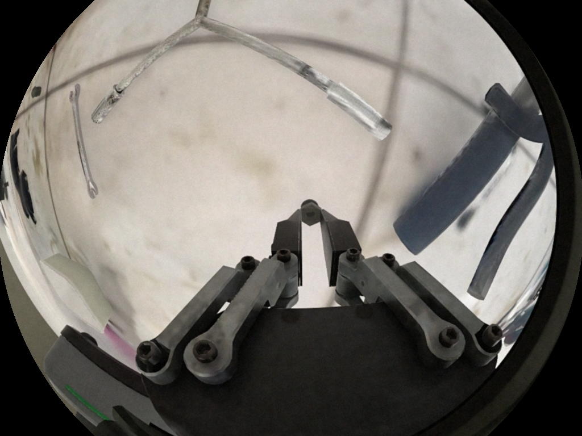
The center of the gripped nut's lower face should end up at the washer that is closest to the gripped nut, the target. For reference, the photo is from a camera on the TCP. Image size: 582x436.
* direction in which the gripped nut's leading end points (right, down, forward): [0.04, -0.43, 0.90]
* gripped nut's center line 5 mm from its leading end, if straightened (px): [310, 215]
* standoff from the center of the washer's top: 1.8 mm
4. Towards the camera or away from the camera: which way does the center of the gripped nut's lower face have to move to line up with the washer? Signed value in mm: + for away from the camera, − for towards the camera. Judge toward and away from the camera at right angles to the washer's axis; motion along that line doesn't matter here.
-1.5
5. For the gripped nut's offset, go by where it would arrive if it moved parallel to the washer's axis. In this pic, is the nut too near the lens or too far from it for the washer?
Too far
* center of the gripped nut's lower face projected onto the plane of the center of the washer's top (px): [310, 211]
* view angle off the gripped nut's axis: 23.9°
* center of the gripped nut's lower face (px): [310, 212]
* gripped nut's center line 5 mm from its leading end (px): [310, 215]
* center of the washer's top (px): [309, 209]
